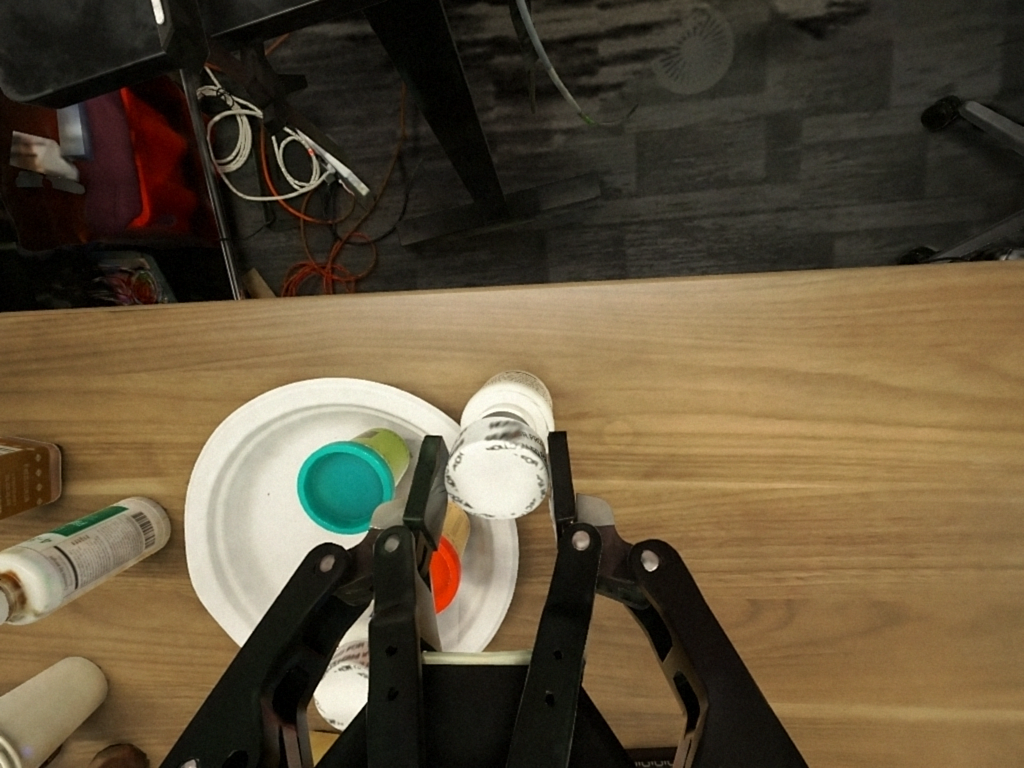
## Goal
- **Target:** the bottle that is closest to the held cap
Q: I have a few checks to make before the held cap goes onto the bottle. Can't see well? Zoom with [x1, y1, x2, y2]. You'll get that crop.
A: [410, 360, 560, 510]
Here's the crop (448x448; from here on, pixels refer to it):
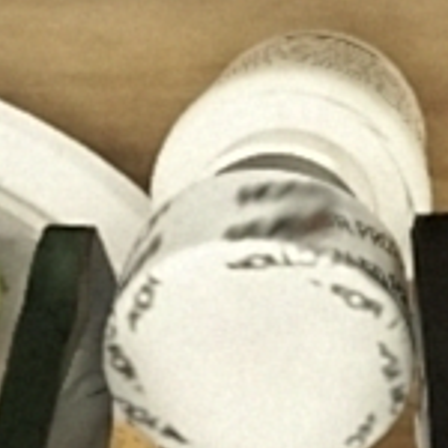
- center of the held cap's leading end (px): [266, 279]
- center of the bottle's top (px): [276, 246]
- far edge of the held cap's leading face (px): [224, 376]
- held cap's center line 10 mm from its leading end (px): [261, 329]
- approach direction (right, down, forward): [0.08, -0.15, 0.99]
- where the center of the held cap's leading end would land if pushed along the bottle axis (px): [276, 250]
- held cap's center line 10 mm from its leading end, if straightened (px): [257, 303]
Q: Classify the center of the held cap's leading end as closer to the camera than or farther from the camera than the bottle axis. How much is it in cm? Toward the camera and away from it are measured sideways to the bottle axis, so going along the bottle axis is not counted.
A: 0.06 cm farther
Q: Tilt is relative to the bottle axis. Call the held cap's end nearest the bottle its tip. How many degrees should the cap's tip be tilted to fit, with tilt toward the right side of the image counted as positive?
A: 9°
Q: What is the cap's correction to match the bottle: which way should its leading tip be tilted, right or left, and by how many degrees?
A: Right, 9 degrees
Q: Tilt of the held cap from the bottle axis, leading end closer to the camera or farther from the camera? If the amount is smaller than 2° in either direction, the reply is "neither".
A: closer
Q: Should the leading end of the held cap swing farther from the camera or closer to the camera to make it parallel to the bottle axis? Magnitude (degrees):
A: 20° farther
